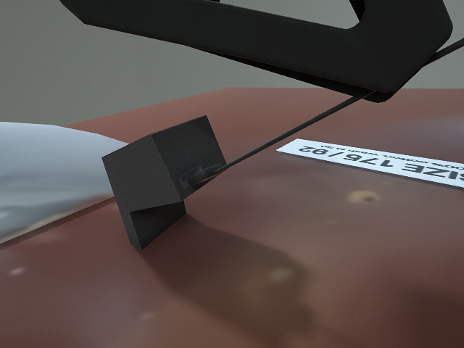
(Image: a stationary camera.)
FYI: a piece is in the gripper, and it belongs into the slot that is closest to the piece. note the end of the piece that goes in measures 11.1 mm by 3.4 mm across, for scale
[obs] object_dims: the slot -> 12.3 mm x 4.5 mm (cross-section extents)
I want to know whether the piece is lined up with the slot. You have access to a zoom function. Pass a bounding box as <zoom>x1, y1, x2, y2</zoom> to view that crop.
<zoom>160, 100, 290, 230</zoom>
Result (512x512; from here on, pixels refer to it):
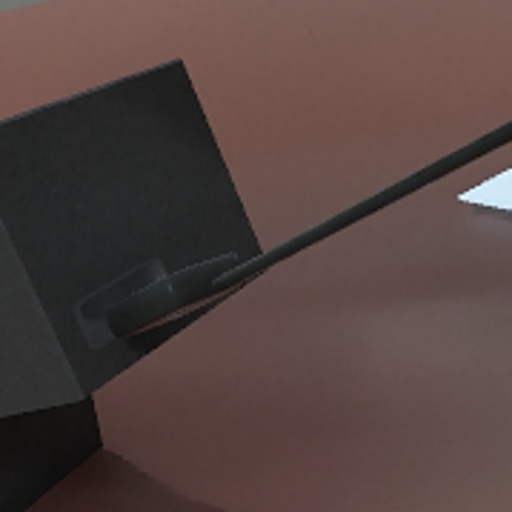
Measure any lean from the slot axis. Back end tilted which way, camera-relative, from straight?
Toward the camera.
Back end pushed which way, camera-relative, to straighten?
Away from the camera.
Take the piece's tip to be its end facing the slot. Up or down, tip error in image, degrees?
Down 9°
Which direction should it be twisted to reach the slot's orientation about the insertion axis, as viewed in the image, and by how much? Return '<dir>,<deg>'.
counterclockwise,9
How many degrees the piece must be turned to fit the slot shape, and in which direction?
9° counterclockwise
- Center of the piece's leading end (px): [141, 314]
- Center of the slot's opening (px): [126, 301]
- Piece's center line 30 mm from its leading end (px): [359, 197]
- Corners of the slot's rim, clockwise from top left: [77, 305], [154, 259], [171, 299], [96, 347]
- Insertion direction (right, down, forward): [-0.78, 0.20, 0.60]
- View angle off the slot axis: 45 degrees
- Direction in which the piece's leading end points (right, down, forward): [-0.67, 0.33, 0.66]
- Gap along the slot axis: 1.5 mm
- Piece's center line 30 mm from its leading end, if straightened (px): [395, 248]
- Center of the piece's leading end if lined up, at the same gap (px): [137, 299]
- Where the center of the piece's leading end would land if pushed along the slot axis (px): [131, 317]
